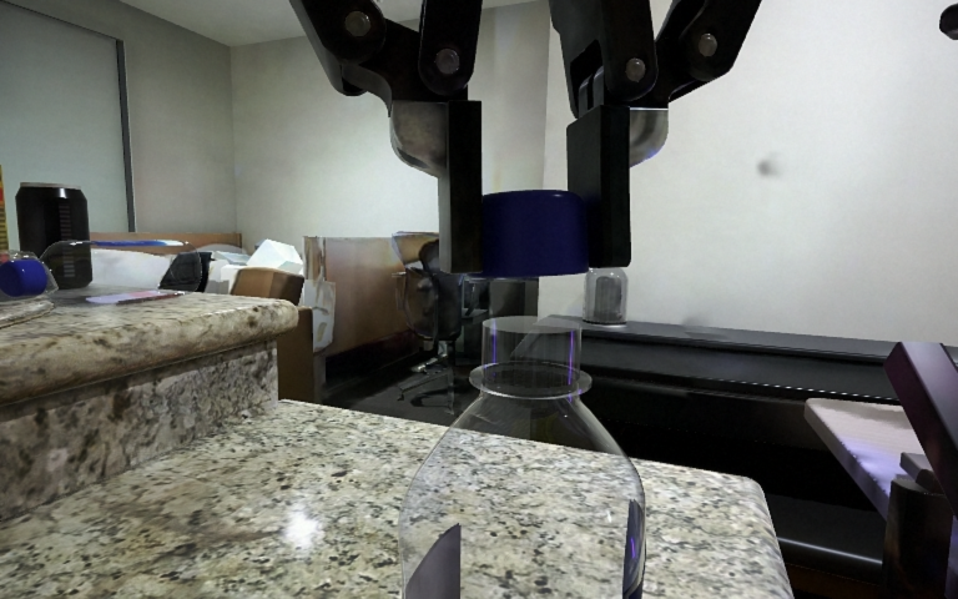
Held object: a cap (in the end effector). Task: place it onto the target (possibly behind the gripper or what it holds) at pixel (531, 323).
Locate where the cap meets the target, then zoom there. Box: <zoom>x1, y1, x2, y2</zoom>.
<zoom>420, 170, 630, 380</zoom>
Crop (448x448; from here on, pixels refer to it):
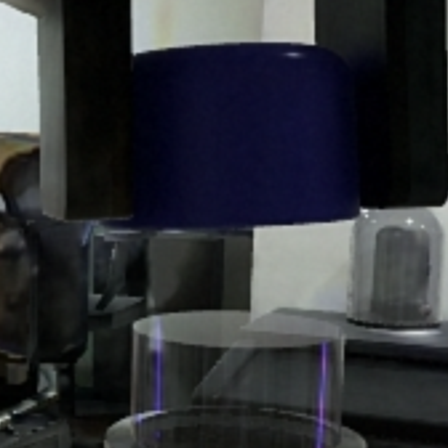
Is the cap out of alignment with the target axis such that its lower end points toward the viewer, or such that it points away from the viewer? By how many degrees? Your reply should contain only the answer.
2 degrees toward
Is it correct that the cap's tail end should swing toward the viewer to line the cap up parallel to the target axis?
yes
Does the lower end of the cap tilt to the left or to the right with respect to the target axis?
right
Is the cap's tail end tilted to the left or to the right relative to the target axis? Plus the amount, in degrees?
4 degrees left
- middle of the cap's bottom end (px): (227, 222)
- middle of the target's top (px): (237, 327)
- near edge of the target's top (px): (237, 347)
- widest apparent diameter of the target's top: 214 px
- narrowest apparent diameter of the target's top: 37 px
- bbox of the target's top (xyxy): [131, 310, 345, 347]
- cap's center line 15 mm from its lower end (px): (223, 97)
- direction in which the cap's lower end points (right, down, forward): [0.04, 1.00, 0.08]
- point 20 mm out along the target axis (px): (243, 161)
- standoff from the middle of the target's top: 12.6 mm
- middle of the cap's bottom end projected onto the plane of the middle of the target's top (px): (224, 325)
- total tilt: 5 degrees
